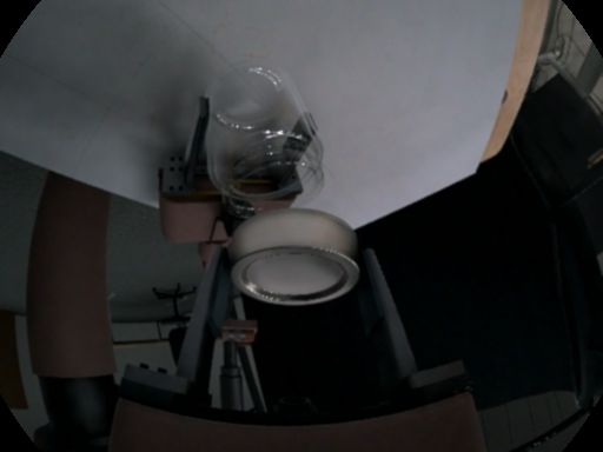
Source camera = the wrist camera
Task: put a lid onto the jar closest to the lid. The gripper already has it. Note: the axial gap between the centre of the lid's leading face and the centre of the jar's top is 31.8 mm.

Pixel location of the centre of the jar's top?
(275, 195)
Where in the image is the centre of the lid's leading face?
(294, 250)
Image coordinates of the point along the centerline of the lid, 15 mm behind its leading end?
(294, 273)
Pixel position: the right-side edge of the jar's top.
(325, 182)
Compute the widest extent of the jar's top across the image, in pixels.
103
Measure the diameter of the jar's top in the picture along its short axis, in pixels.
54
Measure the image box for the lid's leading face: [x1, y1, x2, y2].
[231, 207, 357, 278]
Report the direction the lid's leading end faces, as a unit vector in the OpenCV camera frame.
[-0.02, -0.78, 0.63]
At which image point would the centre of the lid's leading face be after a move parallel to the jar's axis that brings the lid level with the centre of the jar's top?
(281, 204)
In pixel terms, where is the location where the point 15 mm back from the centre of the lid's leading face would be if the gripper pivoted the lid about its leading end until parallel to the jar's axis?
(301, 275)
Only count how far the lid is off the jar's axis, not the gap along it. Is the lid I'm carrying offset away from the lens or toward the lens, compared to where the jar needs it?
It's offset away from the lens.
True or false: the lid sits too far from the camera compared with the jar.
True
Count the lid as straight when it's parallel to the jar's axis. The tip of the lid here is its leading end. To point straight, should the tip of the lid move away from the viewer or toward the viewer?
toward
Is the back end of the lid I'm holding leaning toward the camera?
Yes.
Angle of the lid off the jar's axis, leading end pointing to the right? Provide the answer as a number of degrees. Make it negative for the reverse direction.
13
